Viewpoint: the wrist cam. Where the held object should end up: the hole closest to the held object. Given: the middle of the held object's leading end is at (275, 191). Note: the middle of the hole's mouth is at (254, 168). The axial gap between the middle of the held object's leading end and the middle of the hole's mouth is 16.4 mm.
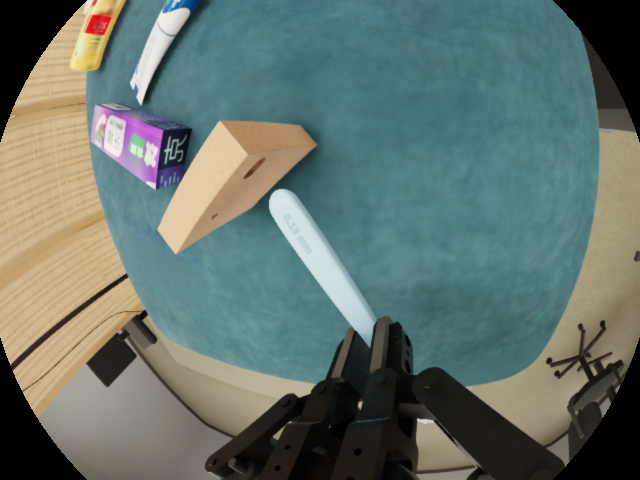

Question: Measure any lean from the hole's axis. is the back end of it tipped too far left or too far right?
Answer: left

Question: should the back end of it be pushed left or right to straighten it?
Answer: right

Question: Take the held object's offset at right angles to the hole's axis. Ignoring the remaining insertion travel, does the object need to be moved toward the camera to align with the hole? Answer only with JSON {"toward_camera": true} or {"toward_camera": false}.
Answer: {"toward_camera": false}

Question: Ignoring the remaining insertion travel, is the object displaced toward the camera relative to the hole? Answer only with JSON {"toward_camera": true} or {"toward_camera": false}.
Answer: {"toward_camera": true}

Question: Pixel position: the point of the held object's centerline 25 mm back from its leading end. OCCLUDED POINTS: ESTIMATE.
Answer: (304, 237)

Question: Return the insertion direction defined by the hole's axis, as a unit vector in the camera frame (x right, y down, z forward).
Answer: [-0.63, -0.76, -0.16]

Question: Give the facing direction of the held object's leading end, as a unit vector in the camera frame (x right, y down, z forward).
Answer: [-0.54, -0.83, -0.15]

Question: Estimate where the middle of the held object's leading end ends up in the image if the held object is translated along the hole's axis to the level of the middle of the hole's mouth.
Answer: (252, 164)

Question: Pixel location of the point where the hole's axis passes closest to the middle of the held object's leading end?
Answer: (275, 193)

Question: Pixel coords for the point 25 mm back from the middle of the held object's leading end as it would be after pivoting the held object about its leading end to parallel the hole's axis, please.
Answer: (310, 233)
